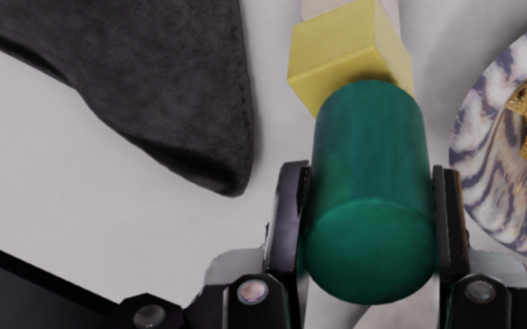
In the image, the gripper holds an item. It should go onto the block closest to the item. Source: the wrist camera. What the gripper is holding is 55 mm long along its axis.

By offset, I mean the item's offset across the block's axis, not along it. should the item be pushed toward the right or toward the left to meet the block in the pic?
toward the left
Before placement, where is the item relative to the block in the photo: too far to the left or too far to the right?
It's too far to the right.
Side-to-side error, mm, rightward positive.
5.4 mm
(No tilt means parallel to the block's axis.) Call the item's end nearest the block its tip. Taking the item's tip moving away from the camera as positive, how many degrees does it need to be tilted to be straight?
-14°
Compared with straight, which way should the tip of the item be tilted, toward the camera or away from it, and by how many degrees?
Toward the camera, 14°
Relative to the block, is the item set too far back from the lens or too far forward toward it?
Too far forward toward the lens, 4.6 mm.
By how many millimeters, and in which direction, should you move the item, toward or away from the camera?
4.6 mm away from the camera
